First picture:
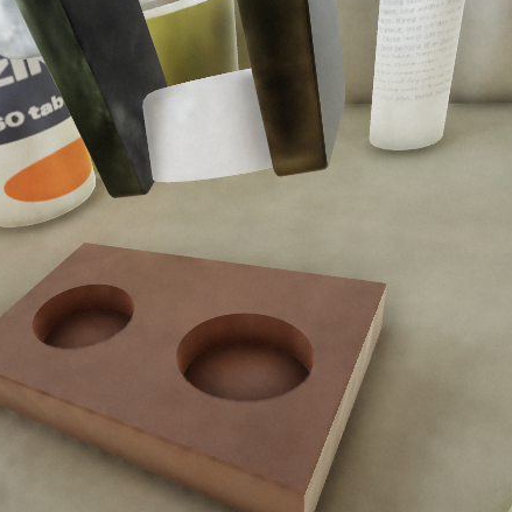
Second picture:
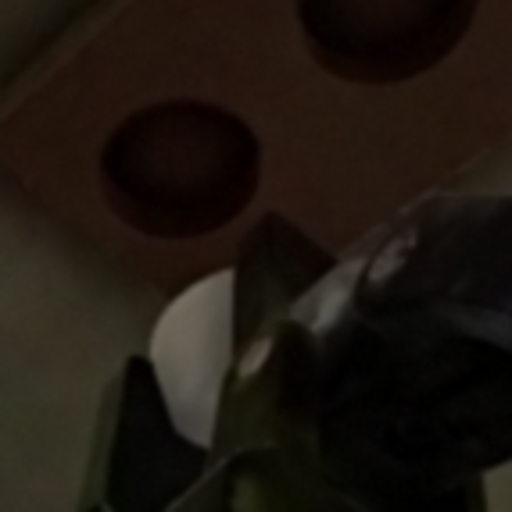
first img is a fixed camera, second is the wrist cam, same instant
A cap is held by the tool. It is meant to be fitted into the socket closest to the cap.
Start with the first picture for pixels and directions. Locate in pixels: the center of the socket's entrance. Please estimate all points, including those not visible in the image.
(242,352)

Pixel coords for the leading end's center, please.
(223,167)

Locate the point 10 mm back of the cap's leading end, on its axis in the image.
(217,105)

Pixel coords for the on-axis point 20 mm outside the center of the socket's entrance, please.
(234,269)

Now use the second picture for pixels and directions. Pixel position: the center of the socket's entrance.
(179,172)

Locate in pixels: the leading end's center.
(235,329)

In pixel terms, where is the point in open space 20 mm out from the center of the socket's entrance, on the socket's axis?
(180,247)

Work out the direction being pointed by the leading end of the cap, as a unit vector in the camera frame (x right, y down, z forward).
[-0.27, -0.72, 0.64]

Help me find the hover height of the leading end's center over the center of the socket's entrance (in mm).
35.5 mm

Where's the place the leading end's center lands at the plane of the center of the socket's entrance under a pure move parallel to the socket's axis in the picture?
(227,187)

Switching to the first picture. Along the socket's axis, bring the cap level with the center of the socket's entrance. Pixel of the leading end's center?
(239,326)

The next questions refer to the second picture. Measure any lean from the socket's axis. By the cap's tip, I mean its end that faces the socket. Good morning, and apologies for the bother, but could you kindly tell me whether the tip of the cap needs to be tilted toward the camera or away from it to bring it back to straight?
Away

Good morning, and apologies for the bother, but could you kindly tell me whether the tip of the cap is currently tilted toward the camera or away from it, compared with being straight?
Toward

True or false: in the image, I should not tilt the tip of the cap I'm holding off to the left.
True

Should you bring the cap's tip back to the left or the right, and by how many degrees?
The right, 14.3°

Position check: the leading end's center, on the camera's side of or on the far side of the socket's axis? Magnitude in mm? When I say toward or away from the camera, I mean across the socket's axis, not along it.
Far side, 3.1 mm

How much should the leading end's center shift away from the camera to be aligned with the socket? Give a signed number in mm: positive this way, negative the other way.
-3.1
